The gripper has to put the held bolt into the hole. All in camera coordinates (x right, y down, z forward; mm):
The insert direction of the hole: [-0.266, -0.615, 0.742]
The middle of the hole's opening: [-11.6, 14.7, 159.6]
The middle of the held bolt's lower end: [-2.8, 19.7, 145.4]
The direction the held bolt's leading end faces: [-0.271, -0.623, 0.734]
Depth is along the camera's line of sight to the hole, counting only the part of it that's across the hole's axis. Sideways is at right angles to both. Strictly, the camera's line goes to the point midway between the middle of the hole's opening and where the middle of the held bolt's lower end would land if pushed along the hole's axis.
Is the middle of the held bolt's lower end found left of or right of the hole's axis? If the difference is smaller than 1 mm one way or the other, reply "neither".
Right
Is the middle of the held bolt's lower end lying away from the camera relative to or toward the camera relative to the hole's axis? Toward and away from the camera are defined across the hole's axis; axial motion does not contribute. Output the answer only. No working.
Toward
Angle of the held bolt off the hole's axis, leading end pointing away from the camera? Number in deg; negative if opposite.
-1
